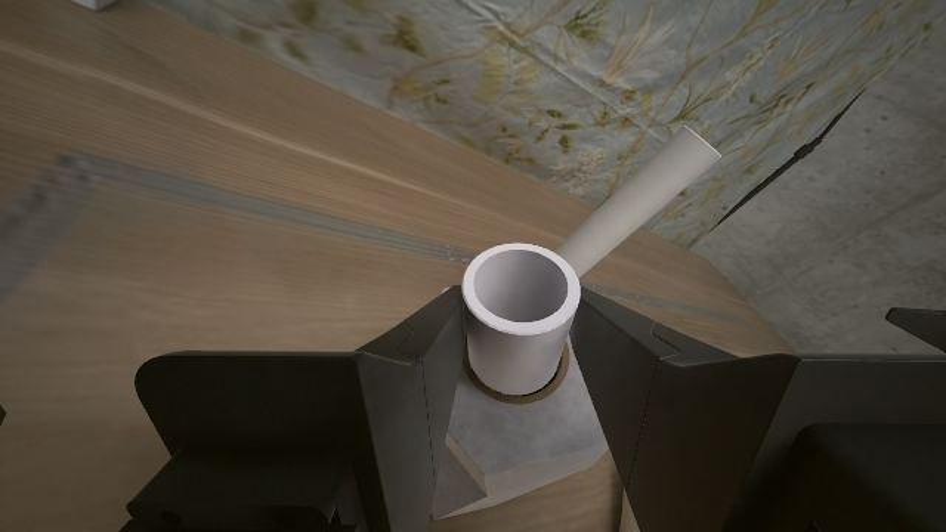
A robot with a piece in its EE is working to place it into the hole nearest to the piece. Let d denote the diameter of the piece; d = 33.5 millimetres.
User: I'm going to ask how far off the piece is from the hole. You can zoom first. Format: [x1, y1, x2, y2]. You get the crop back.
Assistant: [370, 230, 650, 510]
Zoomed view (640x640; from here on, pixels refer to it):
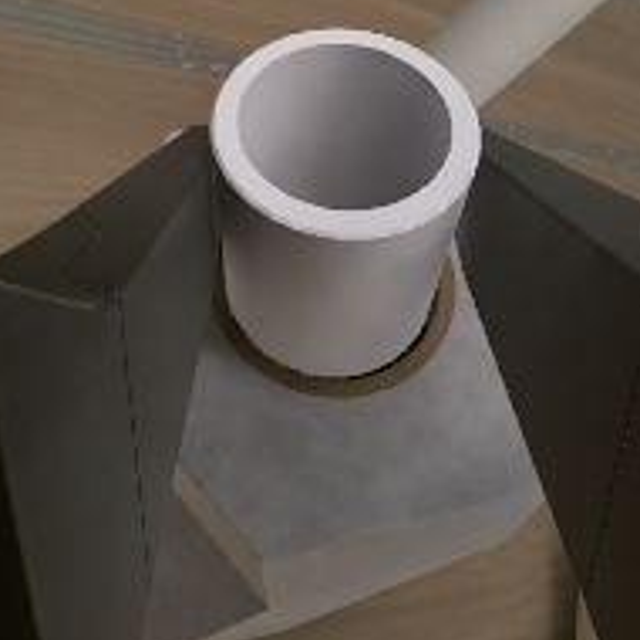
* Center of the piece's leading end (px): (327, 276)
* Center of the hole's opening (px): (330, 272)
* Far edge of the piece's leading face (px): (332, 191)
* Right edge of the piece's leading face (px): (430, 287)
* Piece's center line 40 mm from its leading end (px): (342, 122)
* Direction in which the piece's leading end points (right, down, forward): [0.04, 0.67, 0.74]
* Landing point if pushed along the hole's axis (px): (325, 302)
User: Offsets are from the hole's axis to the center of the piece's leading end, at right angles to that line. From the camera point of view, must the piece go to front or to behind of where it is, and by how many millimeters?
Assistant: To behind, 6 mm
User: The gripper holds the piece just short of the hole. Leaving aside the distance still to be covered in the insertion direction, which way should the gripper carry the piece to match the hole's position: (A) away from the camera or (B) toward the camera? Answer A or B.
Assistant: A
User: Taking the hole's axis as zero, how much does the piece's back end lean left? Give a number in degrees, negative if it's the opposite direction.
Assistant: -1
